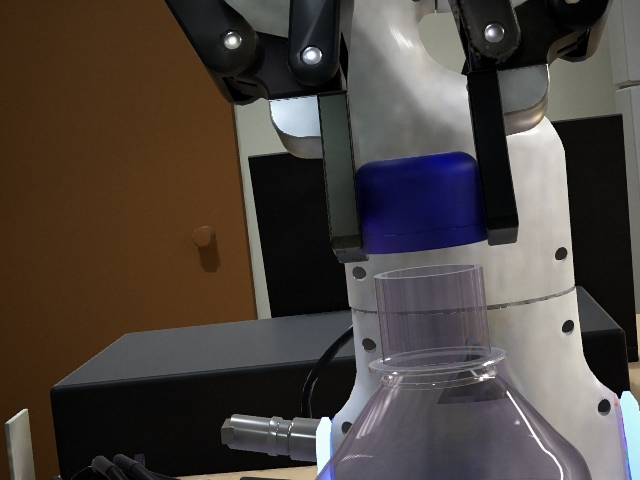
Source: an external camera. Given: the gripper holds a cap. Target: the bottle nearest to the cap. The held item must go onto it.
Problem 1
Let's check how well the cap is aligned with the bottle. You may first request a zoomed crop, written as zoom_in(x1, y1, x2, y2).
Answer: zoom_in(300, 90, 530, 320)
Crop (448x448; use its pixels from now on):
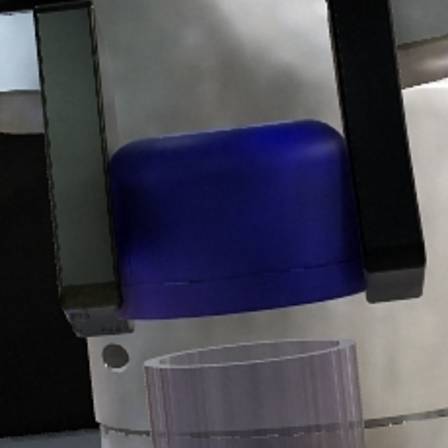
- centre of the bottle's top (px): (249, 352)
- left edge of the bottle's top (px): (142, 363)
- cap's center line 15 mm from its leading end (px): (227, 177)
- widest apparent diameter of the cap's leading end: 257 px
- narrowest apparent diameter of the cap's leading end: 20 px
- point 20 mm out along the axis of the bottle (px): (231, 184)
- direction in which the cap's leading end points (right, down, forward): [0.12, 0.99, 0.07]
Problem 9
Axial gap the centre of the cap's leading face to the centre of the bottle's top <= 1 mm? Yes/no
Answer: no
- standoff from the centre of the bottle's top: 0.58 cm
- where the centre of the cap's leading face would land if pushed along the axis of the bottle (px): (247, 351)
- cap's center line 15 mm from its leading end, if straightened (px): (228, 177)
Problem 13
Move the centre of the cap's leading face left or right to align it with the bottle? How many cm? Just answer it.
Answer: right, 0.02 cm
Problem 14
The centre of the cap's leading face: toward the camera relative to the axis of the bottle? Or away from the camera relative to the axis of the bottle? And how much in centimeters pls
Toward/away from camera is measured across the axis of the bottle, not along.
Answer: Hard to tell from this view: probably between 0.00 cm and 1.10 cm away. I'd look again from closer, or from another side.
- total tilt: 1°
